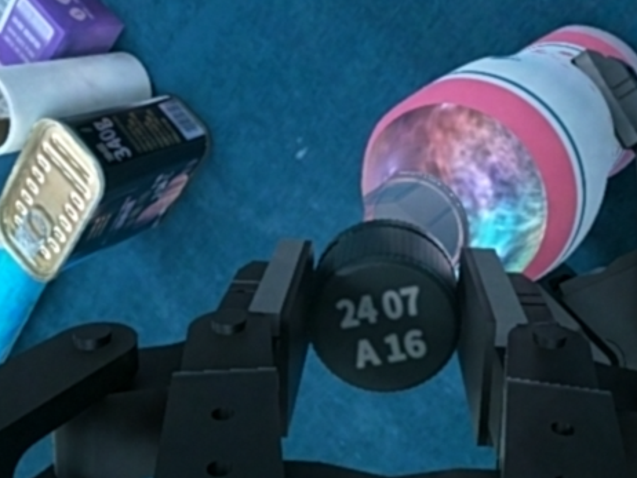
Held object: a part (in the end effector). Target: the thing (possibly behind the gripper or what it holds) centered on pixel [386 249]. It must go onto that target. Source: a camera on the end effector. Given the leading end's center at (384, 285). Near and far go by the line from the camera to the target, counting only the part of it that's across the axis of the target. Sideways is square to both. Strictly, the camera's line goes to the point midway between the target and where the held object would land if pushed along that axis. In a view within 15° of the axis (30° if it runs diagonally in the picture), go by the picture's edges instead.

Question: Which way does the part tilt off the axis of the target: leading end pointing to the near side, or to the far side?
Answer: far side
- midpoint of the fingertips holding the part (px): (385, 299)
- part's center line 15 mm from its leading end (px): (384, 319)
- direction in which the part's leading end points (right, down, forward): [0.02, -0.25, 0.97]
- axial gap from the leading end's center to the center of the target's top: 7.3 mm
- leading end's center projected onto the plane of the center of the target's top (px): (399, 272)
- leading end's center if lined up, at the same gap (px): (371, 261)
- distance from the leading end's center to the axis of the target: 5.9 mm
